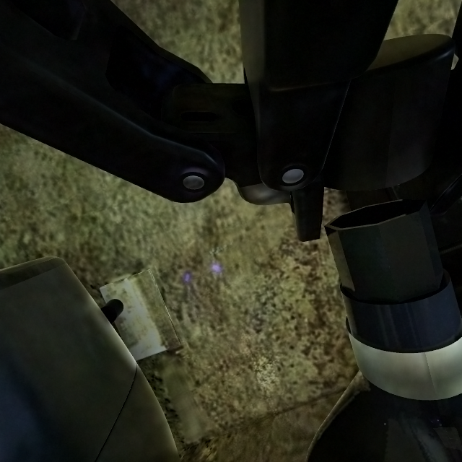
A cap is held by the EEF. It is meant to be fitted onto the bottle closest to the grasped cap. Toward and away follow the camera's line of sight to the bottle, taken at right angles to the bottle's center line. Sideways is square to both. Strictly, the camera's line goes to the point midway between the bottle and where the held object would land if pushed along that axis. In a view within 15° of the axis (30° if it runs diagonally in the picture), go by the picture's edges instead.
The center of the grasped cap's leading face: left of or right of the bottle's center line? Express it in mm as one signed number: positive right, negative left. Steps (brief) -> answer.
Lower end at (361, 160), bottle at (371, 213)
Gap along the axis ≈ 15.6 mm
Pushed straight on, it lands at (375, 211)
Its miss has a component of 5.0 px right
Scale that way ≈ 3.9 px/mm
Offset = 5.0 / 3.9 = 1.3 mm
Final answer: 1.3
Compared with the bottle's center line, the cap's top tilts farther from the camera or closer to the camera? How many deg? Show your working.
If it were straight, the cap would be seen about 88° from end-on
It's seen about 63° from end-on
Its top leans 88 - 63 = 25° closer to the camera, so its lower end points farther from the camera
Final answer: Closer, 25°
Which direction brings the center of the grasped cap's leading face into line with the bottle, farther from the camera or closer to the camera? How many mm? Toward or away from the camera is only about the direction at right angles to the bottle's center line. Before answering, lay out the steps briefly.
Lower end at (361, 160), bottle at (371, 213)
Gap along the axis ≈ 15.6 mm
Pushed straight on, it lands at (375, 211)
Its miss has a component of 0.9 px farther from the camera
Scale that way ≈ 0.75 px/mm
Offset = 0.9 / 0.75 = 1.2 mm
Final answer: Closer, 1.2 mm
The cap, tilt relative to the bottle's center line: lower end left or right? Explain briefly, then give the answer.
Lower end at (361, 160)
20 mm back along its center line: (364, 84)
If it were straight, that would be at (342, 90)
The difference has a component of 21.1 px right
At about 4.59 px/mm, that's 21.1 / 4.59 = 4.6 mm
Its top leans asin(4.6 / 20) = 13° that way, so its lower end points left
Final answer: Left
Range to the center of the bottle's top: 8.6 cm
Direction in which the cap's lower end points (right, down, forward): [0.28, 0.75, 0.60]
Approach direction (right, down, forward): [0.33, 0.93, 0.13]
